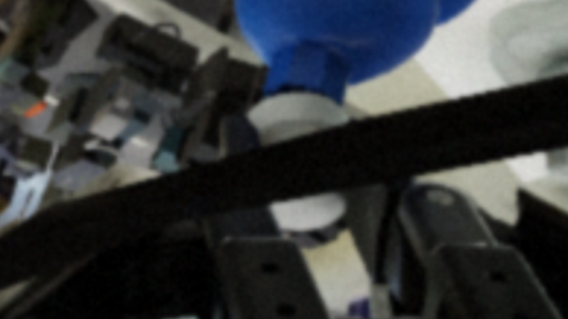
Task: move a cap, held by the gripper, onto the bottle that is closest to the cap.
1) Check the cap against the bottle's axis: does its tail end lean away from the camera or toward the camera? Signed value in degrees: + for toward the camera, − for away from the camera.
12
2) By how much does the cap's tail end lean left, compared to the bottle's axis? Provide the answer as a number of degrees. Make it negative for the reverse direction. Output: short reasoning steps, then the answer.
Leading end at (295,124)
20 mm back along its center line: (302,196)
If it were straight, that would be at (276,201)
The difference has a component of 23.7 px right
At about 4.53 px/mm, that's 23.7 / 4.53 = 5.2 mm
Its tail end leans asin(5.2 / 20) = 15° that way, so its leading end points left
=> -15
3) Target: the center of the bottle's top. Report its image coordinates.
(301,105)
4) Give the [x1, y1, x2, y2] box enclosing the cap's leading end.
[243, 91, 348, 154]
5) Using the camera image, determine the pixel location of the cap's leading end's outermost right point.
(348,126)
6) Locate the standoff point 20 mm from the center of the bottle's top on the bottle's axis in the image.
(283,180)
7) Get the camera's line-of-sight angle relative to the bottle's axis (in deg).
62
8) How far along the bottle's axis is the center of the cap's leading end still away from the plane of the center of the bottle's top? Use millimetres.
4.3 mm
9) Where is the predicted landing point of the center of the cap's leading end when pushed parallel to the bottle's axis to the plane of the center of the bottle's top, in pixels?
(299,109)
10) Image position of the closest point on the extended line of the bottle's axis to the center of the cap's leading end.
(298,120)
